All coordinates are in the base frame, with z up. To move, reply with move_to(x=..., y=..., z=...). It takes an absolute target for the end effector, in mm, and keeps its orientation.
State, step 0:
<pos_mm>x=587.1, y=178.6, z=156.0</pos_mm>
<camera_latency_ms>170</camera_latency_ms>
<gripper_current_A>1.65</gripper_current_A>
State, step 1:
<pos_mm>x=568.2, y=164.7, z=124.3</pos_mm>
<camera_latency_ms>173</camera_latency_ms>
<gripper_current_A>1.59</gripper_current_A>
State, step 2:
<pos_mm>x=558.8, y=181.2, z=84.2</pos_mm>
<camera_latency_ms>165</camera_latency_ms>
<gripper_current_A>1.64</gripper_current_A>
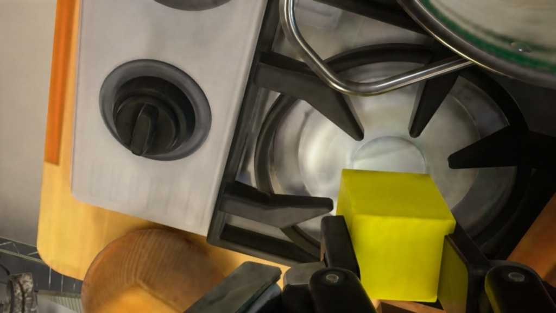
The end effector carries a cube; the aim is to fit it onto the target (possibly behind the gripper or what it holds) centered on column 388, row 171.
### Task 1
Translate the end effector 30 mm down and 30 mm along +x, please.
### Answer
move_to(x=588.8, y=181.2, z=54.2)
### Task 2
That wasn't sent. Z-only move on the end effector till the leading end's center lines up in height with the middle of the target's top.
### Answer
move_to(x=558.8, y=181.2, z=36.8)
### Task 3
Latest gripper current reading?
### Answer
1.64 A
